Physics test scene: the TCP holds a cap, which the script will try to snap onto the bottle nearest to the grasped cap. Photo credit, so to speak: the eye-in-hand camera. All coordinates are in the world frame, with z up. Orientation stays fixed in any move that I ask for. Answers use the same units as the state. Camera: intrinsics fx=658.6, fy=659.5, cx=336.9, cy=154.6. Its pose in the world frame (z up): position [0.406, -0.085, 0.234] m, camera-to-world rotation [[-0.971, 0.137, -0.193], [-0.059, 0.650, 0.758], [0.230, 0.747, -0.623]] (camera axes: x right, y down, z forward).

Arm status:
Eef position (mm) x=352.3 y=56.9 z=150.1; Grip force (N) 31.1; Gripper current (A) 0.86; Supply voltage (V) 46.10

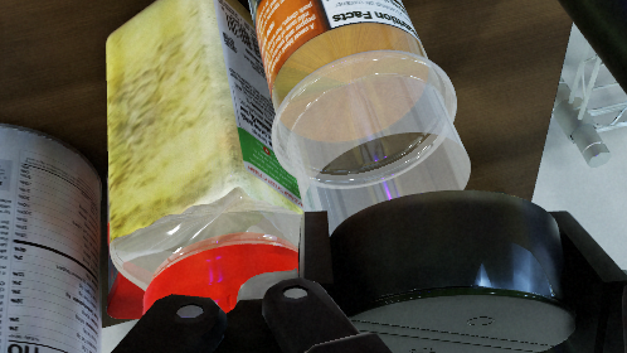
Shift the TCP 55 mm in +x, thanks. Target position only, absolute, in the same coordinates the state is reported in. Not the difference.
x=407.3 y=56.9 z=150.1
